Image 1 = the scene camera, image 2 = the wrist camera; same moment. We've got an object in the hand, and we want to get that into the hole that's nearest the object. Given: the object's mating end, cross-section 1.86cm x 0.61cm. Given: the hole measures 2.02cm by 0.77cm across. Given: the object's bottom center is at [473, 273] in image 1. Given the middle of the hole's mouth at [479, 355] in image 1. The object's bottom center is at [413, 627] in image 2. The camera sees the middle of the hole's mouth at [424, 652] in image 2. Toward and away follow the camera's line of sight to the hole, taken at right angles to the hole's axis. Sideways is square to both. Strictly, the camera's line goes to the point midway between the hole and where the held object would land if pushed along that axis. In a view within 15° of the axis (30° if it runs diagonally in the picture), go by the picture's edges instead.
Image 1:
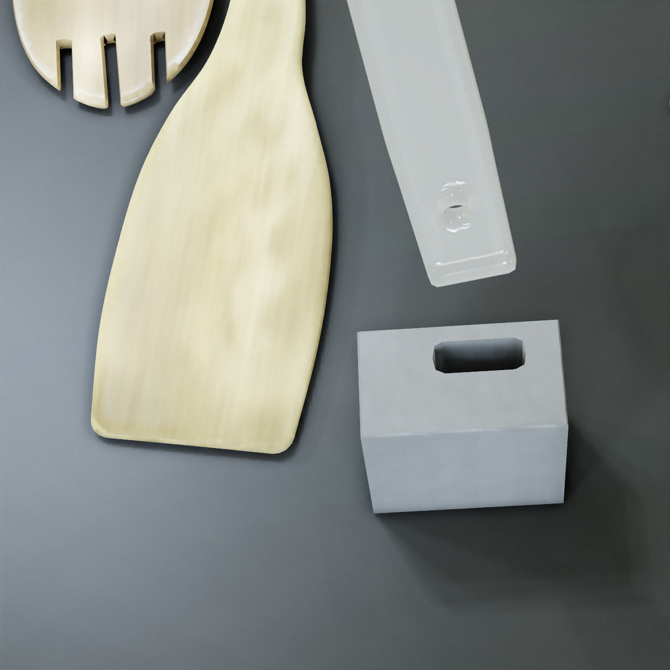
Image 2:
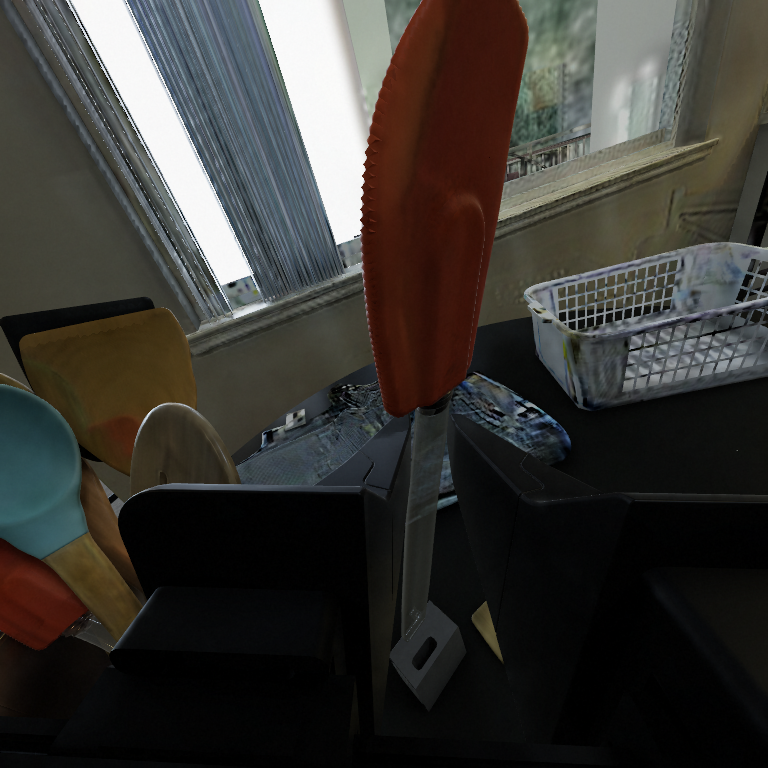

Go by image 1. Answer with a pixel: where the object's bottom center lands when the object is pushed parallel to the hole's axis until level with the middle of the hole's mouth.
[476, 355]
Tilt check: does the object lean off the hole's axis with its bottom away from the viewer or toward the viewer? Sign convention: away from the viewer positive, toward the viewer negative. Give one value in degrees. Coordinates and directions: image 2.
8
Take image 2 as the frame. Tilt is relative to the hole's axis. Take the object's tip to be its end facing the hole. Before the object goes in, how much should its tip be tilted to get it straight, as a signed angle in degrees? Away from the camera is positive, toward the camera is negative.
-8°
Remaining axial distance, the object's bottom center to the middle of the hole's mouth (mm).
36.4 mm
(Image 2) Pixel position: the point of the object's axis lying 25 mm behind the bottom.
[414, 608]
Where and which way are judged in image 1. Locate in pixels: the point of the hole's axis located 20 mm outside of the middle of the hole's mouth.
[477, 311]
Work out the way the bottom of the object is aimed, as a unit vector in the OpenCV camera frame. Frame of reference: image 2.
[0.02, 0.83, 0.56]
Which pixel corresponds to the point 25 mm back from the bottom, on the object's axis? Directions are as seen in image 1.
[450, 189]
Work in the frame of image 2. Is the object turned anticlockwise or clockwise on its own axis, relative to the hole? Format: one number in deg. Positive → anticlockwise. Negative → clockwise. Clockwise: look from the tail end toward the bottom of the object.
4
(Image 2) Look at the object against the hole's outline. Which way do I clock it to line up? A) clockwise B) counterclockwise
A
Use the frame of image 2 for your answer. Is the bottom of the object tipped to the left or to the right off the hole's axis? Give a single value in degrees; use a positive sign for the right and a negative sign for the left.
-12
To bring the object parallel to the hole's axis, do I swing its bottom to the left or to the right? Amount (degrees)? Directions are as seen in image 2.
12 degrees right
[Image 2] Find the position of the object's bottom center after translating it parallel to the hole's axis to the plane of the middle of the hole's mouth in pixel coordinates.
[425, 652]
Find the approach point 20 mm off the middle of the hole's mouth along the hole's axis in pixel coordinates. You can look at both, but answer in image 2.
[418, 639]
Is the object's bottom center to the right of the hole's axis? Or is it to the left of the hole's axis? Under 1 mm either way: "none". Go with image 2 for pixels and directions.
none
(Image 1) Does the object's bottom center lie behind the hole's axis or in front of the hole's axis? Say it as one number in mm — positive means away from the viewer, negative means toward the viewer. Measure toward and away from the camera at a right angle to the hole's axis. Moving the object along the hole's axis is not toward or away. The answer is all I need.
0.1
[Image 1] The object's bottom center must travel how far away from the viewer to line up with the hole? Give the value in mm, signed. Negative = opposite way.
-0.1
